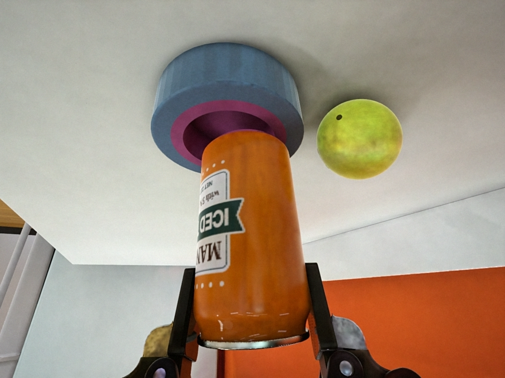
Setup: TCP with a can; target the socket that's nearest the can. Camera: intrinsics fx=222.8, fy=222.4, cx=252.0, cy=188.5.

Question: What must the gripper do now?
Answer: Shift the can 10 mm left and 3 mm towards the camera. Then guide it straight in.
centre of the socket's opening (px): (230, 143)
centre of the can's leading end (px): (245, 152)
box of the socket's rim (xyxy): [182, 110, 274, 166]
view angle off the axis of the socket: 54°
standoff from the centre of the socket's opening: 5 mm
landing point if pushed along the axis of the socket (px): (245, 146)
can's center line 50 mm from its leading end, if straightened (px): (248, 224)
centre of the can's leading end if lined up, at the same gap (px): (230, 149)
